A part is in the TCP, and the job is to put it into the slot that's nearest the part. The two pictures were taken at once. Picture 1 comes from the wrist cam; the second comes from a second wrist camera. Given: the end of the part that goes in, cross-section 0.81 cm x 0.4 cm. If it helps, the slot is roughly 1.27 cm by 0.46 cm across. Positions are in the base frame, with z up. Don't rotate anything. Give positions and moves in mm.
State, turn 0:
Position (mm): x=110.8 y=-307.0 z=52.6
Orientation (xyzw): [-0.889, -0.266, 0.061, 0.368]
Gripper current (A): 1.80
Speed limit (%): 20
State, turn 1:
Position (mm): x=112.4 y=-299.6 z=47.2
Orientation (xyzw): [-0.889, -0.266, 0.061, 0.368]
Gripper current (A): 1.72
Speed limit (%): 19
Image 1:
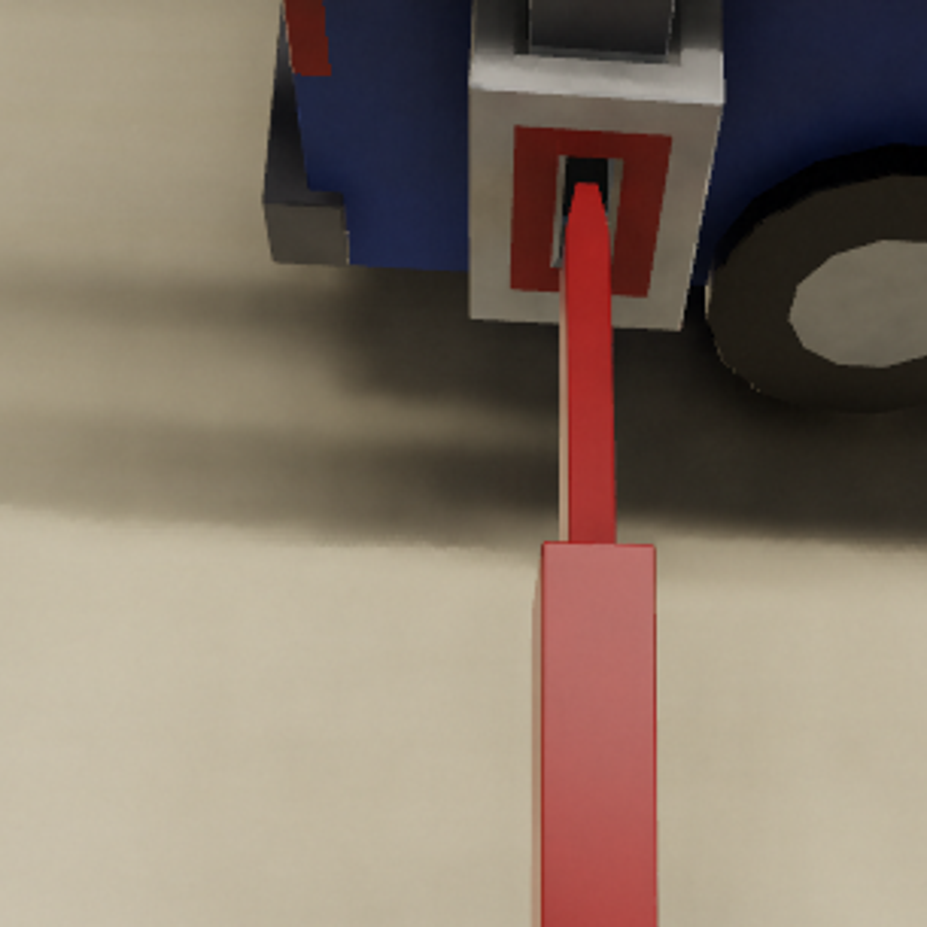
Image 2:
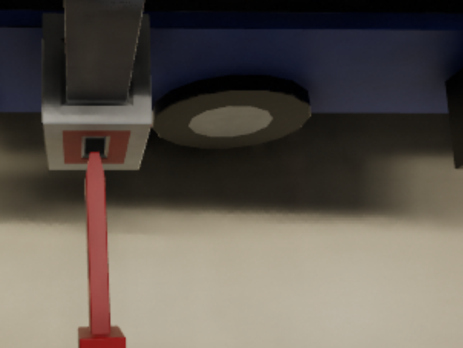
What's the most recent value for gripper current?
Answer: 1.72 A
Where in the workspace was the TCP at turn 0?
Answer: x=110.8 y=-307.0 z=52.6
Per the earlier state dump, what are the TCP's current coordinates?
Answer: x=112.4 y=-299.6 z=47.2
